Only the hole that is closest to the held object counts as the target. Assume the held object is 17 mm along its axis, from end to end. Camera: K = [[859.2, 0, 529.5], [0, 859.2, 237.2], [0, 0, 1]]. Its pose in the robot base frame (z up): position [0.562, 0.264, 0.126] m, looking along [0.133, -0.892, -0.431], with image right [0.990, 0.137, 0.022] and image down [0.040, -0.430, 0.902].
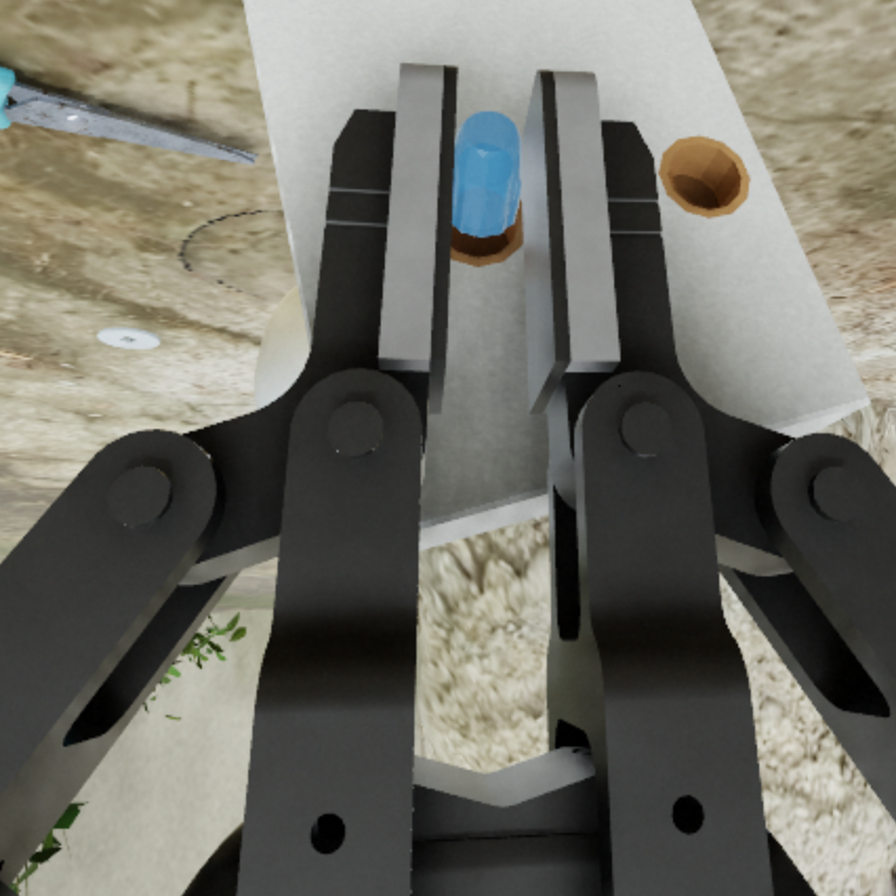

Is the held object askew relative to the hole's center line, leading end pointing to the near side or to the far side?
near side
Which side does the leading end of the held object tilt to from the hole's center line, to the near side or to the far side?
near side
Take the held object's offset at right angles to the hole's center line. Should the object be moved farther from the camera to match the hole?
No
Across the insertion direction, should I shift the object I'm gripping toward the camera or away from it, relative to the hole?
I should shift it toward the camera.
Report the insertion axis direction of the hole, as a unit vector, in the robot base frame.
[0.00, -1.00, 0.00]
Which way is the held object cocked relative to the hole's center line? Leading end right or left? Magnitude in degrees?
2° right
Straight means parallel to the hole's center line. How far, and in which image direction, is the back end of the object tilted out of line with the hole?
2° to the left
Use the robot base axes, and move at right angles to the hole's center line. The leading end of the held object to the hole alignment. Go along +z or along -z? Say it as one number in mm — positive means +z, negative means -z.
+1
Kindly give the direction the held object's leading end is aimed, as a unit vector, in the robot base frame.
[0.01, -0.99, 0.16]
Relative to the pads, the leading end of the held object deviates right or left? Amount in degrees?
1° left
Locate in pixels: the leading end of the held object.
x=480, y=207
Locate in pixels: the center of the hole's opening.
x=478, y=220
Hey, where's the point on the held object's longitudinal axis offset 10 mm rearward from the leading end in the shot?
x=485, y=164
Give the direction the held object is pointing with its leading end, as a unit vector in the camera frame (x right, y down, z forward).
[-0.12, 0.57, 0.81]
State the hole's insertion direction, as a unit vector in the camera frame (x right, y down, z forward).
[-0.14, 0.43, 0.89]
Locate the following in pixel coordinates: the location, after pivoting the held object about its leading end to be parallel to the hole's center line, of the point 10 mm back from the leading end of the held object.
x=486, y=174
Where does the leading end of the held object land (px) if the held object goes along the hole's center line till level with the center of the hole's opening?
x=478, y=216
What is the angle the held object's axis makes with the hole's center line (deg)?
9
